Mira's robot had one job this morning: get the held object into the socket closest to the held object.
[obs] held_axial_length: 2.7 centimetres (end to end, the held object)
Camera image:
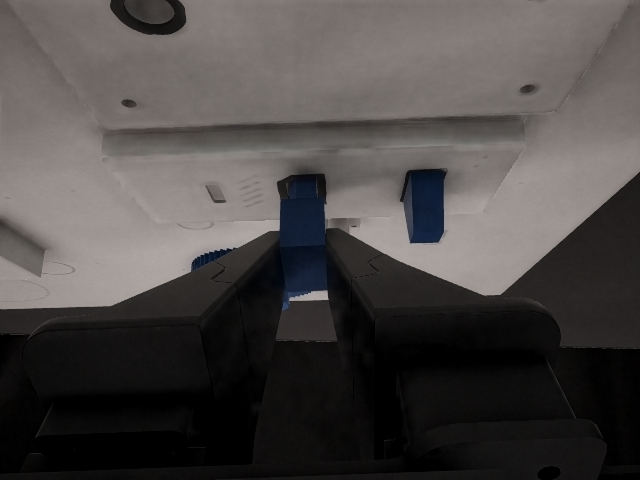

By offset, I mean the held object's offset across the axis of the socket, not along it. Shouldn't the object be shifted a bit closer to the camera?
No
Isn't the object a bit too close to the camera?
Yes
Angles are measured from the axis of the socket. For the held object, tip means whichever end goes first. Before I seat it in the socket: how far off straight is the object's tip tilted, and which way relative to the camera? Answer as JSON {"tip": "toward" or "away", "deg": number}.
{"tip": "away", "deg": 19}
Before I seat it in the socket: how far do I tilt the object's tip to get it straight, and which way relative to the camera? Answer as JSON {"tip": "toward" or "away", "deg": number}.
{"tip": "toward", "deg": 19}
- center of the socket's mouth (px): [302, 190]
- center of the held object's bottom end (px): [304, 196]
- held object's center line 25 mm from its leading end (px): [305, 263]
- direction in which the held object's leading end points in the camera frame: [-0.02, -0.78, 0.62]
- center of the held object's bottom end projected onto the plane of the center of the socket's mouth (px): [304, 181]
